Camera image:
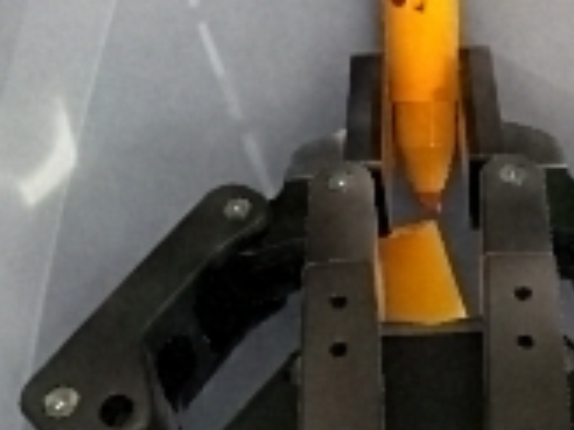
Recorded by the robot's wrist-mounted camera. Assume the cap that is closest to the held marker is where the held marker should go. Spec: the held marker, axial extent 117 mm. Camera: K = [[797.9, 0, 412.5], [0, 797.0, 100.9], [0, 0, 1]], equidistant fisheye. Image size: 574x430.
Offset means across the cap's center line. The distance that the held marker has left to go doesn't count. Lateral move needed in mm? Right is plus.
-8 mm
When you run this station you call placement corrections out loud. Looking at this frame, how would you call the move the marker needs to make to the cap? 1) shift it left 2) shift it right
1
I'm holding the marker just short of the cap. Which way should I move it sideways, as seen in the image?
Left.
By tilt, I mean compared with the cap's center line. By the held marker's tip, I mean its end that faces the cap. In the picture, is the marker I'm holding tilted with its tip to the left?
Yes
